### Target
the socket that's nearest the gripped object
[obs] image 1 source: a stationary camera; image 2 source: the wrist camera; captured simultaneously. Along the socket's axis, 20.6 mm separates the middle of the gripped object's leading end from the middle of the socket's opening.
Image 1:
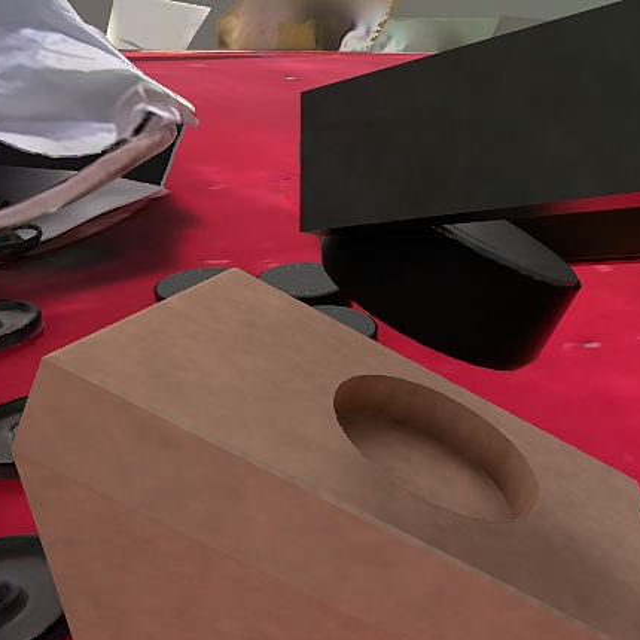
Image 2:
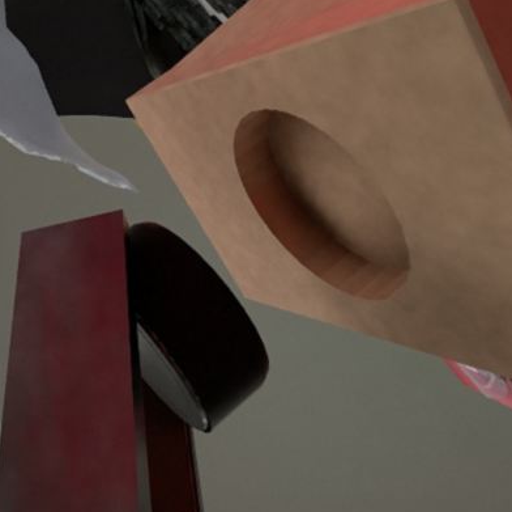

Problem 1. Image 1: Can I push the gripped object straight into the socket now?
No. Move the gripped object 12 mm to the right and 6 mm away from the viewer. Then guide it straight in.
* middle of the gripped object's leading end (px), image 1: (428, 305)
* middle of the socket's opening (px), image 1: (440, 440)
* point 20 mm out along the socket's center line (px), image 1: (500, 338)
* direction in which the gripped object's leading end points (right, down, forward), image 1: [-0.47, 0.82, 0.31]
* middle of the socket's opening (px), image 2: (312, 208)
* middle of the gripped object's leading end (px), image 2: (200, 299)
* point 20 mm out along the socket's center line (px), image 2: (221, 282)
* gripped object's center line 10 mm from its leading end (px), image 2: (156, 336)
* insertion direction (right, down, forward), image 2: [0.77, -0.58, 0.27]
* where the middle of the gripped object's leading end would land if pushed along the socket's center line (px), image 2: (286, 230)
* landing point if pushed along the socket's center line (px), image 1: (367, 419)
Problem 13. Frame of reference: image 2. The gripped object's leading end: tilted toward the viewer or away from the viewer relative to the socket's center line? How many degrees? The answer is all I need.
0°
